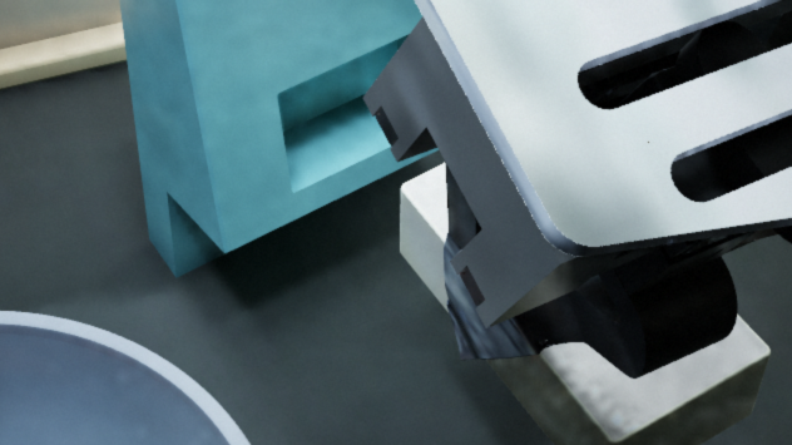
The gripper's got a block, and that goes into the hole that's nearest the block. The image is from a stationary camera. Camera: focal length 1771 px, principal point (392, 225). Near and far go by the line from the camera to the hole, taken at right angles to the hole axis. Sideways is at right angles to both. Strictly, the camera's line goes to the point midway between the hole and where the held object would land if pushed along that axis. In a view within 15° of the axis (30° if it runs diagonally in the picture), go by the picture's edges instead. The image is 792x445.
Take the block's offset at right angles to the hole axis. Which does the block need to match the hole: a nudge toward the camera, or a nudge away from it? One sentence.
It needs a nudge toward the camera.
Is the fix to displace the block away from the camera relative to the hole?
No
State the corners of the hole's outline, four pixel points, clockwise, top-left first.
(276, 93), (442, 19), (449, 118), (292, 193)
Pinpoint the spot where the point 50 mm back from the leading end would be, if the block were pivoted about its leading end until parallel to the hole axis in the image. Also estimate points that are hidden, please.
(628, 317)
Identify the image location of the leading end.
(469, 180)
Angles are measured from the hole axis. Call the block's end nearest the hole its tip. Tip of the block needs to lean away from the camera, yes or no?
Yes
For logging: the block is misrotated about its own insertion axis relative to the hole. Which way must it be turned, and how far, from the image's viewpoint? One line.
clockwise 1.8 degrees
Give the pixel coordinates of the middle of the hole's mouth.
(367, 106)
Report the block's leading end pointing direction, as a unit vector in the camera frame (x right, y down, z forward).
[-0.54, -0.66, 0.51]
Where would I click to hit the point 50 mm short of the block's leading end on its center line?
(621, 355)
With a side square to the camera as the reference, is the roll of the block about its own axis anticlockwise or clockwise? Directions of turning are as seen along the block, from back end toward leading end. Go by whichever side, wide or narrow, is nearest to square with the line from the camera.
clockwise
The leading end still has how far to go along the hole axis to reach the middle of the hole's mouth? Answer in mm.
33.7 mm
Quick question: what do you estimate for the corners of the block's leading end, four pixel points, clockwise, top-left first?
(397, 183), (543, 110), (536, 177), (396, 249)
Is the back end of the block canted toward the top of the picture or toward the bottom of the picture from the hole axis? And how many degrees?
down, 7.1°
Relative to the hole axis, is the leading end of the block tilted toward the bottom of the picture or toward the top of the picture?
up
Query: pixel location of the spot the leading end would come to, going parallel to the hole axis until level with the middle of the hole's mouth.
(377, 101)
